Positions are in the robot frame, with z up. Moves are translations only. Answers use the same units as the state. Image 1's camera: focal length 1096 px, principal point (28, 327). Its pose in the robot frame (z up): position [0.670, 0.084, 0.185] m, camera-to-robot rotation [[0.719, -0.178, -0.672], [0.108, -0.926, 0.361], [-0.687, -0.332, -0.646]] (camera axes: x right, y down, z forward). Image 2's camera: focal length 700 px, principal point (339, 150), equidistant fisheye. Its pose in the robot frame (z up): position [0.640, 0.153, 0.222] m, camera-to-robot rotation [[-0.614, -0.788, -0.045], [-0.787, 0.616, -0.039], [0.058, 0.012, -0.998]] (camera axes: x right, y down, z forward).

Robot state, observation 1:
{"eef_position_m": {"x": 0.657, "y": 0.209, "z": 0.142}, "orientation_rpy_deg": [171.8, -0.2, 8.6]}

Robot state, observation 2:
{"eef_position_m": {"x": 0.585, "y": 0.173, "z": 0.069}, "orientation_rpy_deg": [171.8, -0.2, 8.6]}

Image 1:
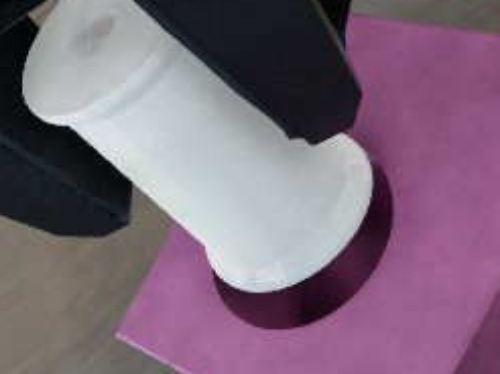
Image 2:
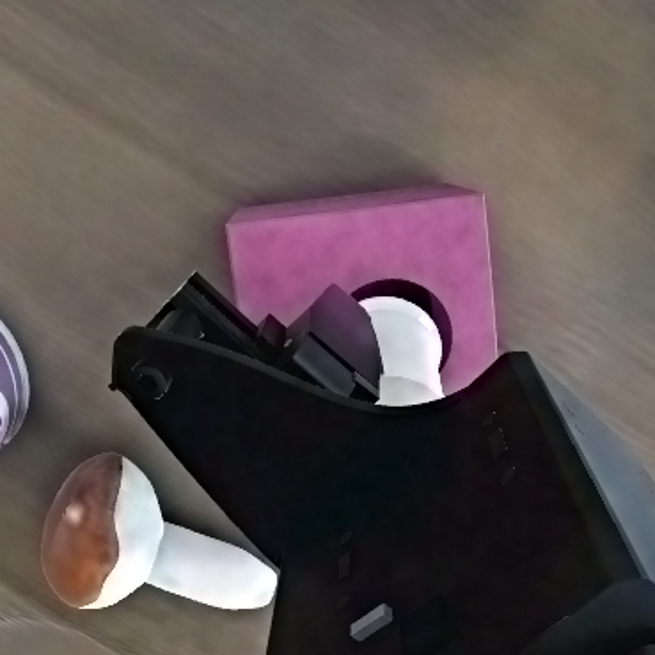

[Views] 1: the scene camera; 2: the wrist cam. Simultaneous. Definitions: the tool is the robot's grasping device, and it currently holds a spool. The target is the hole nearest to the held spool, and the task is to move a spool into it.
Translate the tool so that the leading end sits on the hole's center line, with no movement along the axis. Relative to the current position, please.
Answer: {"x": 0.000, "y": -0.003, "z": 0.000}

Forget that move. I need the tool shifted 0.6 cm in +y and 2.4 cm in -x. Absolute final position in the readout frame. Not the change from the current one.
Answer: {"x": 0.561, "y": 0.179, "z": 0.069}

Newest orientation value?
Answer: [171.8, -0.2, 8.6]
